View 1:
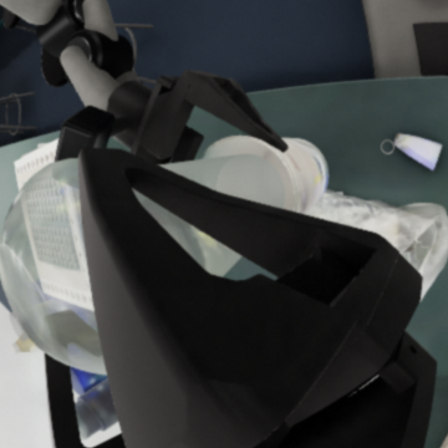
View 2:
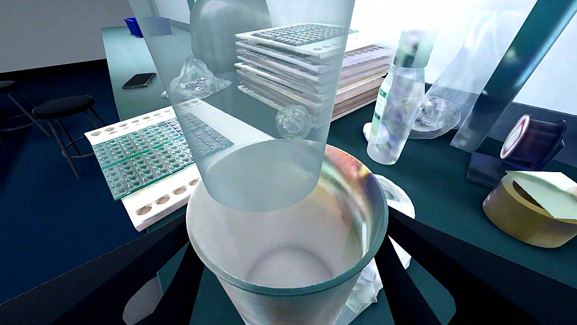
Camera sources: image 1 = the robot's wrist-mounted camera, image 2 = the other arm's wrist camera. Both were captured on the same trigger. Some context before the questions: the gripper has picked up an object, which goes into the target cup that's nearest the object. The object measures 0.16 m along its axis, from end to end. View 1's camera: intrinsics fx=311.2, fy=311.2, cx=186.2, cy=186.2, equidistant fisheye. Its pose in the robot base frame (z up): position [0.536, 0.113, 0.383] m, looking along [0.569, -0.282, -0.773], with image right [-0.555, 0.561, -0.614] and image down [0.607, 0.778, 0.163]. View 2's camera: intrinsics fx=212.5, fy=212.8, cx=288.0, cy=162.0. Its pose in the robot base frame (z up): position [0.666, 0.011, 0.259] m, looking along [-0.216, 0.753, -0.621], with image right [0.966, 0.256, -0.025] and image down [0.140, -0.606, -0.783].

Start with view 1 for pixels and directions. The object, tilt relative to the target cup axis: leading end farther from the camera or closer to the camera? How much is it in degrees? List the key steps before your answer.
Leading end at (249, 191)
50 mm back along its center line: (209, 212)
If it were straight, that would be at (208, 208)
The difference has a component of 0.1 px closer to the camera
At about 1.46 px/mm, that's 0.1 / 1.46 = 0.1 mm
Its tail end leans asin(0.1 / 50) = 0° that way
Answer: 0 deg

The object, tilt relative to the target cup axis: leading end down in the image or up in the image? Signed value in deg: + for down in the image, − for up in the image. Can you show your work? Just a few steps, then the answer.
Leading end at (249, 191)
50 mm back along its center line: (209, 212)
If it were straight, that would be at (208, 208)
The difference has a component of 4.6 px down in the image
At about 1.82 px/mm, that's 4.6 / 1.82 = 2.5 mm
Its tail end leans asin(2.5 / 50) = 3° that way, so its leading end points up in the image
Answer: -3

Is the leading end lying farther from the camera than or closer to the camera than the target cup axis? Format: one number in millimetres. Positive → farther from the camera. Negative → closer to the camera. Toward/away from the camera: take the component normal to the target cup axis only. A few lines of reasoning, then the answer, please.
View 1: leading end at (249, 191), target cup at (239, 196)
View 2: leading end at (263, 168), target cup at (287, 189)
Let g be the gap along the axis, d the offset away from view 1's camera, and s the offset downward in view 1
s ≈ -0.5 mm
In view 1 it looks -7.1 mm out along the axis: 0.51 g + 0.86 d = -7.1
In view 2 it looks 10.0 mm out along the axis: 0.7 g - 0.41 d + 0.59 s = 10.0
Solving: g = 7.3 mm, d = -12.6 mm
Answer: -12.6

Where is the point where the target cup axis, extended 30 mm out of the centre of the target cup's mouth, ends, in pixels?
(217, 205)

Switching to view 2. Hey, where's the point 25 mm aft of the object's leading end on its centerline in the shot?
(258, 118)

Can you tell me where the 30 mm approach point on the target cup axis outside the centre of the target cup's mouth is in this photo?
(284, 132)

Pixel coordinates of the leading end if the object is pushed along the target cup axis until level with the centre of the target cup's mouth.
(264, 180)

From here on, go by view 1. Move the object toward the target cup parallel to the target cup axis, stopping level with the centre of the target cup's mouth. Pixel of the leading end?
(253, 190)
